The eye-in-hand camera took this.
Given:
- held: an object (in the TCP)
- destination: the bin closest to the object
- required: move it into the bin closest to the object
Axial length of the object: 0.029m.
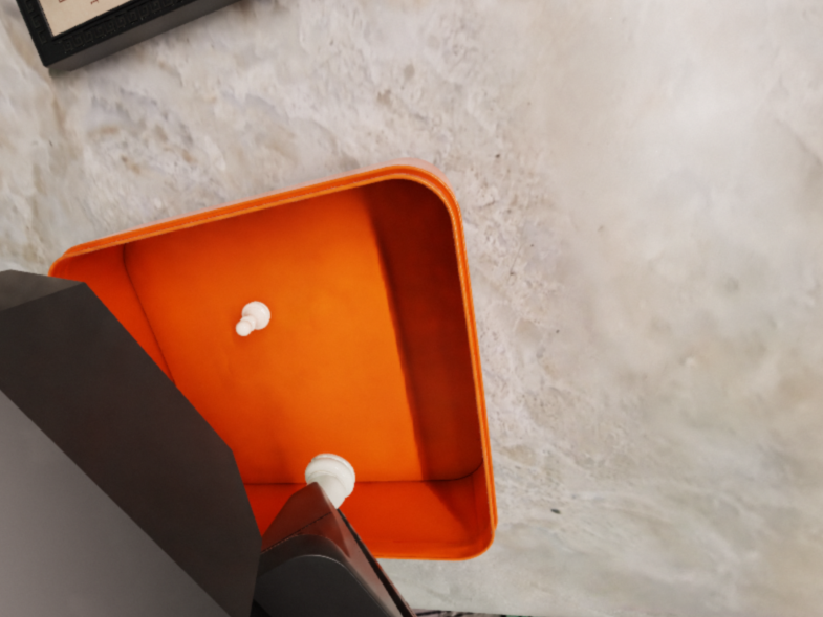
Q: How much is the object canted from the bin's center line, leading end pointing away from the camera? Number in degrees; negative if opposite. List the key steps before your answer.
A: Leading end at x=332, y=470
10 mm back along its center line: x=324, y=491
If it were straight, that would be at x=326, y=490
The difference has a component of 1.7 px away from the camera
At about 2.09 px/mm, that's 1.7 / 2.09 = 0.8 mm
Its rear end leans asin(0.8 / 10) = 5° that way, so its leading end points towards the camera
Answer: -5

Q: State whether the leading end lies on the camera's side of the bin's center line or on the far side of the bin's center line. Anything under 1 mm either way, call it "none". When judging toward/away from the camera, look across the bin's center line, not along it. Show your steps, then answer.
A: Leading end at x=332, y=470, bin at x=270, y=417
Gap along the axis ≈ 32.9 mm
Pushed straight in, it lands at x=348, y=417
Its miss has a component of 31.4 px towards the camera
Scale that way ≈ 1.77 px/mm
Offset = 31.4 / 1.77 = 17.7 mm
Answer: camera's side

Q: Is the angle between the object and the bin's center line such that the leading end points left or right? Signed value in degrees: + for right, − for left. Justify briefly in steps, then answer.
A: Leading end at x=332, y=470
10 mm back along its center line: x=324, y=491
If it were straight, that would be at x=326, y=490
The difference has a component of 1.3 px left
At about 2.92 px/mm, that's 1.3 / 2.92 = 0.4 mm
Its rear end leans asin(0.4 / 10) = 2° that way, so its leading end points right
Answer: +2

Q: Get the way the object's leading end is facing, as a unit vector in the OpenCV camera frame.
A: [0.30, -0.47, 0.83]

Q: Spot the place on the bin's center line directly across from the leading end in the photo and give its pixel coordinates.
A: x=242, y=467
